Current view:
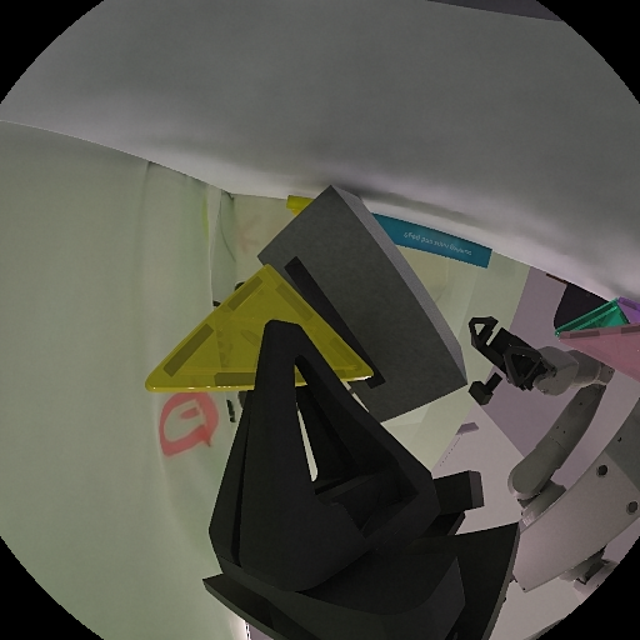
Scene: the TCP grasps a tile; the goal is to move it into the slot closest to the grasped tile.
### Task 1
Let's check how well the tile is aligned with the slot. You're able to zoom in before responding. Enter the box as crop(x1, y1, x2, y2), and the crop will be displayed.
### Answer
crop(170, 140, 450, 420)
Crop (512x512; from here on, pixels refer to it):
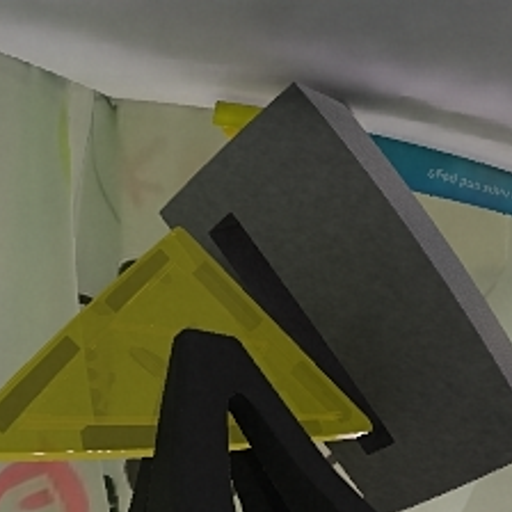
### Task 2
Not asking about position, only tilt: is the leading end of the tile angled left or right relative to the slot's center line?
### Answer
left
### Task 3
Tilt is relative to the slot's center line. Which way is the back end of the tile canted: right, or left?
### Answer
It's canted right.
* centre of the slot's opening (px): [302, 337]
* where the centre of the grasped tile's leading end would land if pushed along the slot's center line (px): [289, 324]
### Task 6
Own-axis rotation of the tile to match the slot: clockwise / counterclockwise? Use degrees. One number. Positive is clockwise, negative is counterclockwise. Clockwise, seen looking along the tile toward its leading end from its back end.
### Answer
0.4
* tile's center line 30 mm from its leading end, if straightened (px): [216, 384]
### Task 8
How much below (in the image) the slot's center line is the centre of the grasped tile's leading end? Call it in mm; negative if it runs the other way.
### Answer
-3.0
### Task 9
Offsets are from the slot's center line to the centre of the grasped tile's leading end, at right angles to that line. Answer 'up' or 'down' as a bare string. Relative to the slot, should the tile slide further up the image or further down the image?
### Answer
down
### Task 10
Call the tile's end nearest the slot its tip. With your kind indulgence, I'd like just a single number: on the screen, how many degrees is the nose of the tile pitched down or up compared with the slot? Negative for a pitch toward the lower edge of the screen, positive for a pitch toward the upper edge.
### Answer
+14.8°
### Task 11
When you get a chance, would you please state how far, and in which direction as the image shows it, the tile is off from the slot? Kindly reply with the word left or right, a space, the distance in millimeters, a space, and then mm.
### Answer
left 3.5 mm
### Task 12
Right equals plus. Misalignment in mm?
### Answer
-3.5 mm
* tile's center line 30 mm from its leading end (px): [234, 418]
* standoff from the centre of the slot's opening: 9.3 mm
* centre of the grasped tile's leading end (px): [276, 335]
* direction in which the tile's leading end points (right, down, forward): [0.28, -0.54, 0.79]
